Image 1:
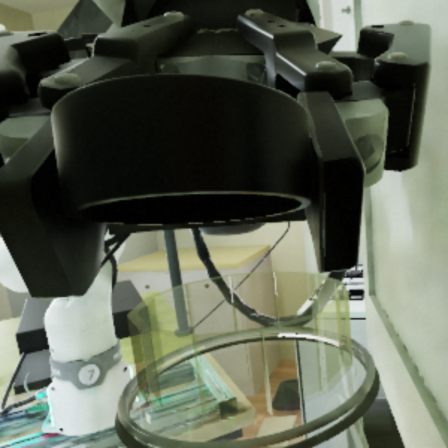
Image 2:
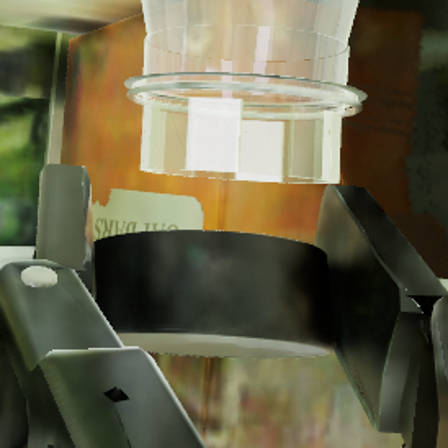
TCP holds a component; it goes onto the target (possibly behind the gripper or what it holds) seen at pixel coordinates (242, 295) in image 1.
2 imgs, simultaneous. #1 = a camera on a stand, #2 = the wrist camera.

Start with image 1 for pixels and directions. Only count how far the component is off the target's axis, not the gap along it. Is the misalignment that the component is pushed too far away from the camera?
Yes

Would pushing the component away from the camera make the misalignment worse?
Yes

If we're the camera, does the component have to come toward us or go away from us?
toward us

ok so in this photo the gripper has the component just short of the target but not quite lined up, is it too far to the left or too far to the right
too far to the left

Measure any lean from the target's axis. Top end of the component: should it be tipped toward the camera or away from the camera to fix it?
toward

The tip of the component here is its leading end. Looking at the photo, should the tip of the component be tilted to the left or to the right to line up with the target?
To the right.
